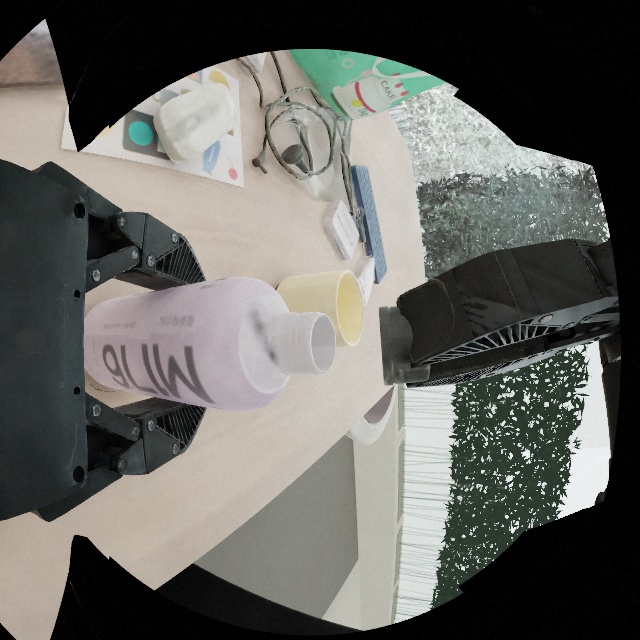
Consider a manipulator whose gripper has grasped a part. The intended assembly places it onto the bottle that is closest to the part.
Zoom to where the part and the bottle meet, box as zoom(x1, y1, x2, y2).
zoom(260, 250, 420, 410)
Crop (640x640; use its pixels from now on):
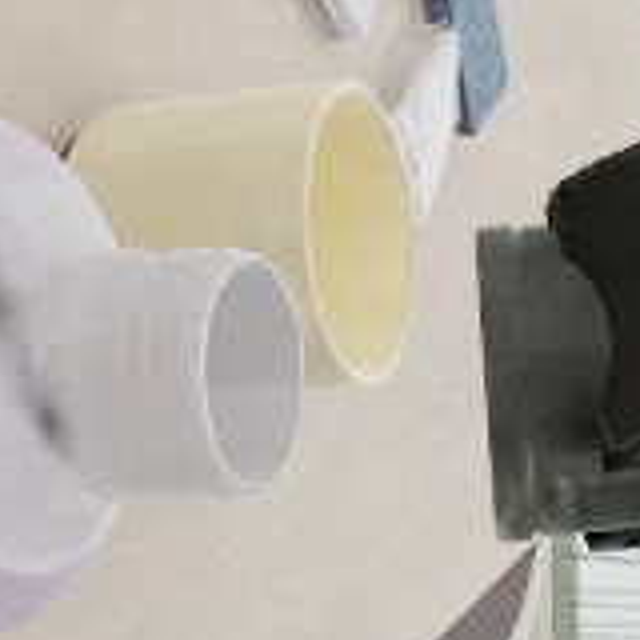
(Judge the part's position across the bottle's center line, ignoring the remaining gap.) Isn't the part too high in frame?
No
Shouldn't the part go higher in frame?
Yes
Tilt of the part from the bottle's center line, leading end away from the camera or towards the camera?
Towards
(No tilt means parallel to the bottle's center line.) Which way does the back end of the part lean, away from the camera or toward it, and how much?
Away from the camera, 15.3 degrees.
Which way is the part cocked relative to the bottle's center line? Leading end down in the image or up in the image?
Down
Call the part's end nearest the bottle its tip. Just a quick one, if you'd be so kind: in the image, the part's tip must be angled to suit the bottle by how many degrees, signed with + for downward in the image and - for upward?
-3.3°
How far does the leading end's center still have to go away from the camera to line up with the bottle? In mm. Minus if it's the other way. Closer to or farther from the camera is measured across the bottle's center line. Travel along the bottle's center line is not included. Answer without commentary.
-5.6
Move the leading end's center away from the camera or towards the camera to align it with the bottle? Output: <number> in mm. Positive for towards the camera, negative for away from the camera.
+5.6
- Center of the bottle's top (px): (256, 373)
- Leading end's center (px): (486, 385)
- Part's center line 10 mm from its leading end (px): (588, 377)
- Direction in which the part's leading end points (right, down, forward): [-0.98, 0.08, 0.19]
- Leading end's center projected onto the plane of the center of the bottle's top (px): (280, 387)
